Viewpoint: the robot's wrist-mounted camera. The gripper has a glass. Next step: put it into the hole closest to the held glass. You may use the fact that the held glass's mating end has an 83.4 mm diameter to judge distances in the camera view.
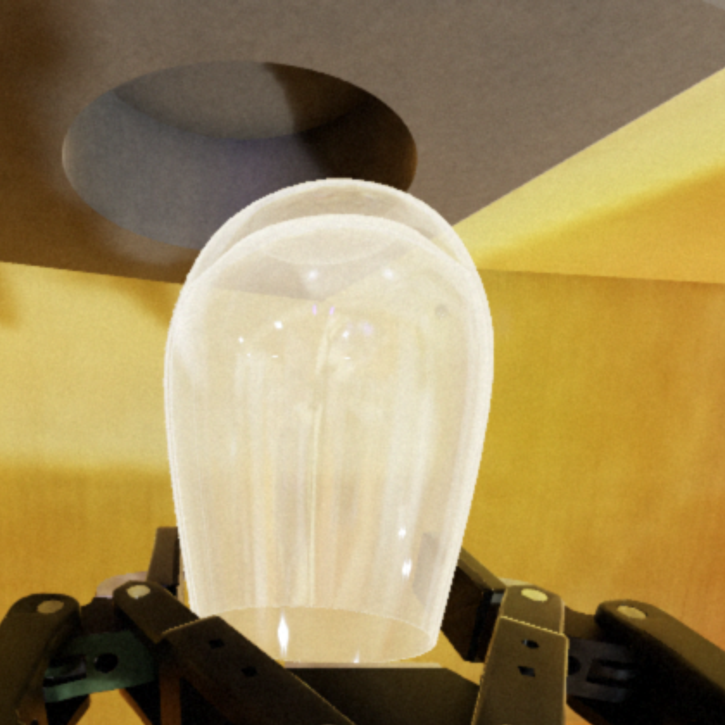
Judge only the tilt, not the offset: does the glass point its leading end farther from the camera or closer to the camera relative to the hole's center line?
Farther
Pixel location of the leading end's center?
[325, 228]
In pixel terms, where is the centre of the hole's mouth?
[238, 187]
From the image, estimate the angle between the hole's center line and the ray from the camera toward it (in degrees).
65°
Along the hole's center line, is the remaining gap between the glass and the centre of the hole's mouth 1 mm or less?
No
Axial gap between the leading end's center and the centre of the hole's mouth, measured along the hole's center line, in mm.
11 mm
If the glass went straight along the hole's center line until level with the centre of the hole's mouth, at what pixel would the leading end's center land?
[327, 183]
